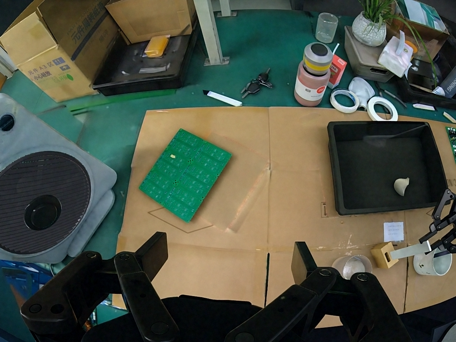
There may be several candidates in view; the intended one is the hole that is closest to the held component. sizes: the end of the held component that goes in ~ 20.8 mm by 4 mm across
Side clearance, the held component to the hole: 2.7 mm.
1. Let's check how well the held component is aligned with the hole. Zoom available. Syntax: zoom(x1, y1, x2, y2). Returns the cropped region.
zoom(340, 200, 440, 300)
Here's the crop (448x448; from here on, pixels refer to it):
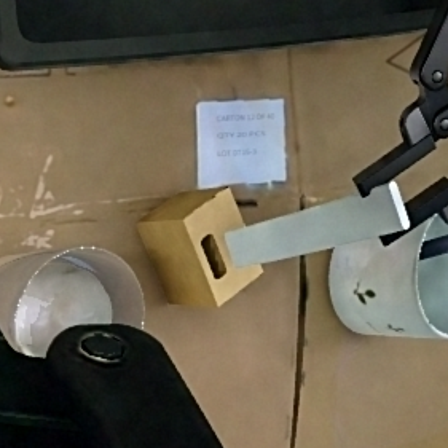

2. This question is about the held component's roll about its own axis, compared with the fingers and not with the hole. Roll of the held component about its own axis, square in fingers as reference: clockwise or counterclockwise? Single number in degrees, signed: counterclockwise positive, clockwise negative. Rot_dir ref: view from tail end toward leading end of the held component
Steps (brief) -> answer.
Across its leading end, its midline runs from [226, 232] to [237, 268]
Square in the fingers, that would run from [223, 233] to [239, 266]
So it's rolled about 10° clockwise
=> -10

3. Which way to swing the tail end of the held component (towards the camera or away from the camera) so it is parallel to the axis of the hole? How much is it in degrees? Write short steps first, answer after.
Leading end at [231, 250]
50 mm back along its center line: [278, 237]
If it were straight, that would be at [286, 248]
The difference has a component of 7.3 px towards the camera
At about 1.56 px/mm, that's 7.3 / 1.56 = 4.7 mm
Its tail end leans asin(4.7 / 50) = 5° that way, so its leading end points away from the camera
=> 5° away

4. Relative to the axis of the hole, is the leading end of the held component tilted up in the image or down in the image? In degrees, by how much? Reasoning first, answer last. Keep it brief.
Leading end at [231, 250]
50 mm back along its center line: [278, 237]
If it were straight, that would be at [286, 248]
The difference has a component of 10.7 px up in the image
At about 2.11 px/mm, that's 10.7 / 2.11 = 5.1 mm
Its tail end leans asin(5.1 / 50) = 6° that way, so its leading end points down in the image
=> 6° down

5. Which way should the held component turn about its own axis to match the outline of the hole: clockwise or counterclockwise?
counterclockwise
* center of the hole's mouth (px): [213, 256]
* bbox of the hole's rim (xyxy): [200, 233, 226, 279]
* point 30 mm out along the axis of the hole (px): [243, 256]
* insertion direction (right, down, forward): [0.12, 0.34, 0.93]
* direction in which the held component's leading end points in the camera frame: [0.19, 0.44, 0.88]
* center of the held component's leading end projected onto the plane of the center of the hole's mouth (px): [210, 250]
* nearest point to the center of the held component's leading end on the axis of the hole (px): [234, 256]
